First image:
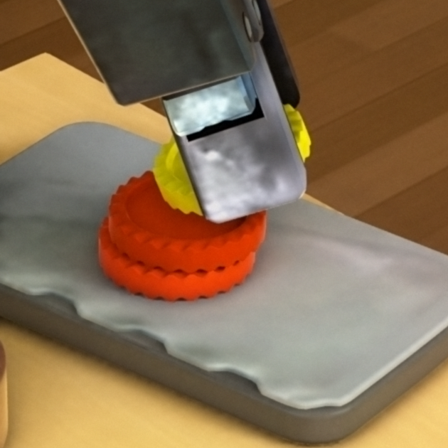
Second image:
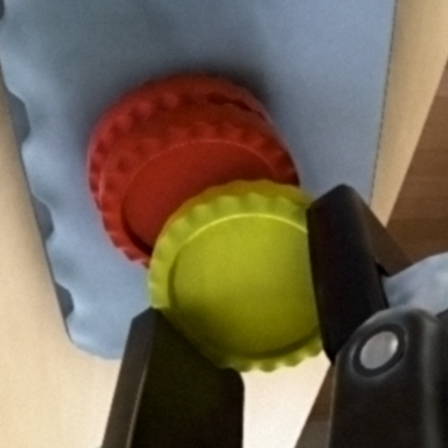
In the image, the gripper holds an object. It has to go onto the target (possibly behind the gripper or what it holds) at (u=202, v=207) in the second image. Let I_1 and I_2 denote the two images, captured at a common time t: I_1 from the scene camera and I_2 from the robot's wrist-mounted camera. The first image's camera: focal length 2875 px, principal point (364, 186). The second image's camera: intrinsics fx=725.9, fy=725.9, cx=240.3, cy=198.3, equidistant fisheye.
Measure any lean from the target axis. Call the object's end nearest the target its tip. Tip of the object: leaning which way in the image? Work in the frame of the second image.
Right
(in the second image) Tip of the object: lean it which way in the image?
Left
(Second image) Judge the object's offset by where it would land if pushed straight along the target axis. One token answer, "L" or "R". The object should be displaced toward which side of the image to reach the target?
L
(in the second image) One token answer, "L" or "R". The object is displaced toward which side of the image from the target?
R
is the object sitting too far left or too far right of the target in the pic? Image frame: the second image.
too far right
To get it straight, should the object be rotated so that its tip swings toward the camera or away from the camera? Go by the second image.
Toward the camera
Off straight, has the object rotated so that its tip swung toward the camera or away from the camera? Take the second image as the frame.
Away from the camera
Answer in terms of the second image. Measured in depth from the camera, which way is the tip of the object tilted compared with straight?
Away from the camera
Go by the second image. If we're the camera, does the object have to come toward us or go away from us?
toward us
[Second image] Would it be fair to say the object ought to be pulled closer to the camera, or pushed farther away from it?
pulled
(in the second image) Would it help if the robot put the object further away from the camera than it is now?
No
